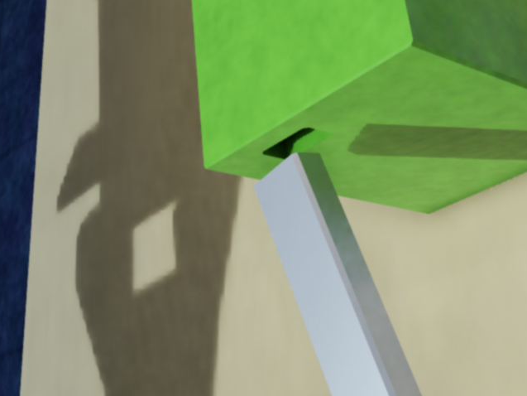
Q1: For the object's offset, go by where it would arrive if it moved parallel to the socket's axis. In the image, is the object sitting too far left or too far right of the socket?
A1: Left

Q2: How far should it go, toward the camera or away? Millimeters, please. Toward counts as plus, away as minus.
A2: -4.9 mm

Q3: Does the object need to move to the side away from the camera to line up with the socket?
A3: Yes

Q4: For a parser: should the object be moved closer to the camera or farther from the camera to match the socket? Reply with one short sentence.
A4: It should be moved farther from the camera.

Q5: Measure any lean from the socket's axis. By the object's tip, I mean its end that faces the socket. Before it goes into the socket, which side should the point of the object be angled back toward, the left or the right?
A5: It should be angled back toward the right.

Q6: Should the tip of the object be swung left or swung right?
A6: It should be swung right.

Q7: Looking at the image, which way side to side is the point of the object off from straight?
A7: Left
